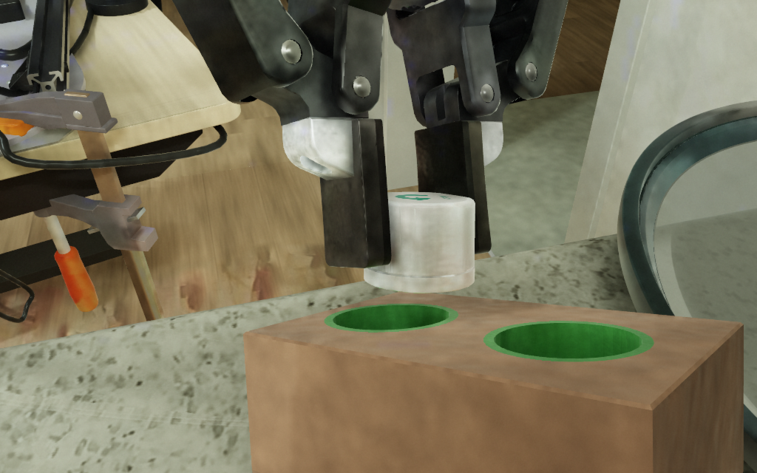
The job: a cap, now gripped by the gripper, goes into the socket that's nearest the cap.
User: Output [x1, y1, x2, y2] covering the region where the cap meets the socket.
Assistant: [260, 130, 590, 460]
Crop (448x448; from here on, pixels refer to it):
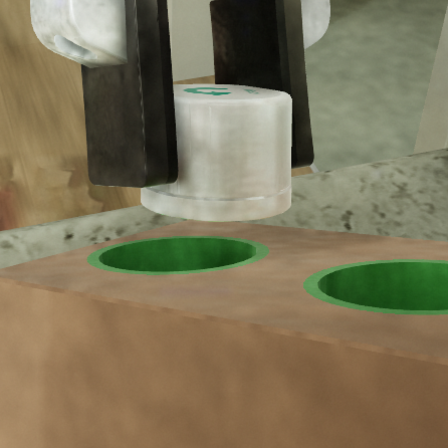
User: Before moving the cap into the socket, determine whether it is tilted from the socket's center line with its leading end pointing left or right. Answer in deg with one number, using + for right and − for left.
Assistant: -4
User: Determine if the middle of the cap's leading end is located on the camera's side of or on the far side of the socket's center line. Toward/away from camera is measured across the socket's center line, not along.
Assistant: far side
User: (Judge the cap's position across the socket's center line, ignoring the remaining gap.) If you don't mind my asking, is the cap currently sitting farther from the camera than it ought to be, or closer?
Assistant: farther
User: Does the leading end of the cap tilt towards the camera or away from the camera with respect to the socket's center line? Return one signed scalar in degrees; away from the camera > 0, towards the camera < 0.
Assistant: +5
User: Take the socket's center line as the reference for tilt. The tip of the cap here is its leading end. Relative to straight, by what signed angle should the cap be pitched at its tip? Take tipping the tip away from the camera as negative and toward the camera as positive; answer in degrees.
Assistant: +5°
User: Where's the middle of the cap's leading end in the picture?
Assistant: (215, 202)
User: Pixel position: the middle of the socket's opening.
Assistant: (178, 253)
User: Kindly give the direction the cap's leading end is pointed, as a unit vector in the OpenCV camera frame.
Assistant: [-0.02, 0.98, 0.18]
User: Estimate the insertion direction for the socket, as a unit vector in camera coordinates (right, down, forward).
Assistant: [0.05, 1.00, 0.09]
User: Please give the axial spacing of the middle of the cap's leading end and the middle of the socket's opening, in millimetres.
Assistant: 9.6
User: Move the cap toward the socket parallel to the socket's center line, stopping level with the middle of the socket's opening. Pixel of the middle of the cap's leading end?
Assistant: (217, 248)
